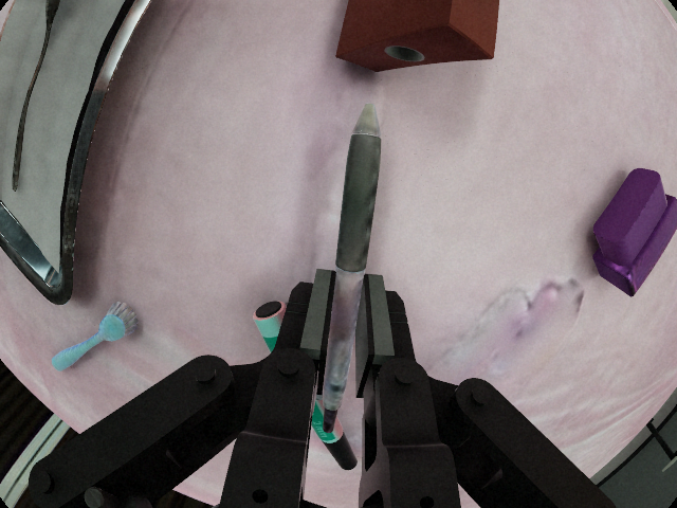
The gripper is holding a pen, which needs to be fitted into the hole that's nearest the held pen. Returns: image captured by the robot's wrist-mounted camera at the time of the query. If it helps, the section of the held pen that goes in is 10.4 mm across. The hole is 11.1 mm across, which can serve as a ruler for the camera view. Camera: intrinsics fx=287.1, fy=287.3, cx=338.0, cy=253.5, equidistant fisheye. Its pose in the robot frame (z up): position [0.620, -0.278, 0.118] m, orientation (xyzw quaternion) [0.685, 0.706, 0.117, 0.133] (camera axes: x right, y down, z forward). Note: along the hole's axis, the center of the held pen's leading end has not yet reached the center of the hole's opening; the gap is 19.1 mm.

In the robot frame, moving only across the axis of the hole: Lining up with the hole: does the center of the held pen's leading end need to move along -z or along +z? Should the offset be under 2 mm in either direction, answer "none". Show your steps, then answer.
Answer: Move right ≈ 7.3 mm, along [0.16, 0.98, 0.09]
Move to the far side ≈ 0.3 mm, along [0.01, 0.09, -1.00]
z: 7.3 × 0.09 + 0.3 × -1.0 = 0.4 mm
So: none

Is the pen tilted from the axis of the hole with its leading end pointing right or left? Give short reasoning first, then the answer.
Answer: Leading end at (370, 103)
50 mm back along its center line: (351, 258)
If it were straight, that would be at (338, 255)
The difference has a component of 13.4 px right
At about 3.0 px/mm, that's 13.4 / 3.0 = 4.5 mm
Its tail end leans asin(4.5 / 50) = 5° that way, so its leading end points left
So: left

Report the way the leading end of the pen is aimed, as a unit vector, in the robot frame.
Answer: [-1.00, 0.08, -0.02]

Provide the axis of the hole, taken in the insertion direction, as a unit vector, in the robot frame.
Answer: [-0.99, 0.16, 0.00]

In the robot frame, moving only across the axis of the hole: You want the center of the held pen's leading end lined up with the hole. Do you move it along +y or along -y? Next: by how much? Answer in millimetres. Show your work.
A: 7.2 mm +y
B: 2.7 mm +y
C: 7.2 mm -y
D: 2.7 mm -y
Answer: Move right ≈ 7.3 mm, along [0.16, 0.98, 0.09]
Move to the far side ≈ 0.3 mm, along [0.01, 0.09, -1.00]
y: 7.3 × 0.98 + 0.3 × 0.09 = 7.2 mm
So: A

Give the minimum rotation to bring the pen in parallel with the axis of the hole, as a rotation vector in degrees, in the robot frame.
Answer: [0, 1, -5]
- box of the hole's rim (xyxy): [386, 46, 422, 60]
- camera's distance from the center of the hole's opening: 9.7 cm
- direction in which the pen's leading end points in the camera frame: [0.10, -0.94, -0.33]
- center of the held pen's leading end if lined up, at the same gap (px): (393, 109)
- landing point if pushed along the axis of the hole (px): (381, 48)
